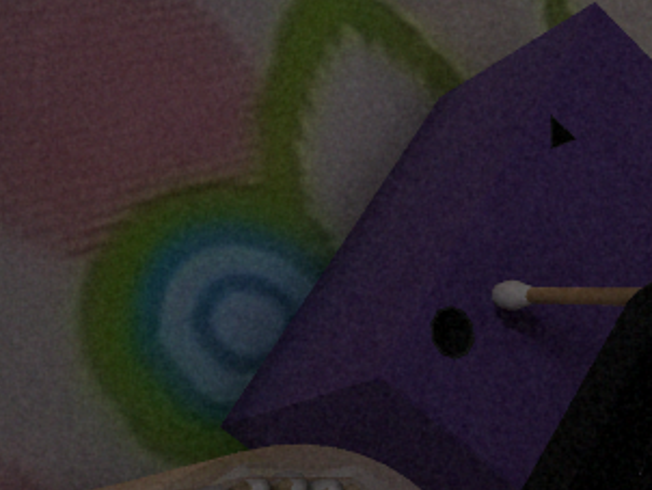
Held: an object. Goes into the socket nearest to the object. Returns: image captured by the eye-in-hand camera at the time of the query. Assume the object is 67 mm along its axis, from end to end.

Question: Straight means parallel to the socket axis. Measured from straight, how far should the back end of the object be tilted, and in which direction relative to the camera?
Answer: 9°, away from the camera

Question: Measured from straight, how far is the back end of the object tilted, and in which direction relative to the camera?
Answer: 9°, toward the camera

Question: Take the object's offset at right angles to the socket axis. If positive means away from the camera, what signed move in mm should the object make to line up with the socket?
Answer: -5.9 mm

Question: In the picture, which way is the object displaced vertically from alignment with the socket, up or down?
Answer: Up

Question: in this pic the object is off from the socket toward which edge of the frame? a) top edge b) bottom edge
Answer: a

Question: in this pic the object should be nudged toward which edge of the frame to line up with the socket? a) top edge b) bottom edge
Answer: b

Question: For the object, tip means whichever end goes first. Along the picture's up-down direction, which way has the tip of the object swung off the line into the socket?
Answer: Upward

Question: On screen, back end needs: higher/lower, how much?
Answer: Higher, 10°

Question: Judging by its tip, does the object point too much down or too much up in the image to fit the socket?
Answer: up
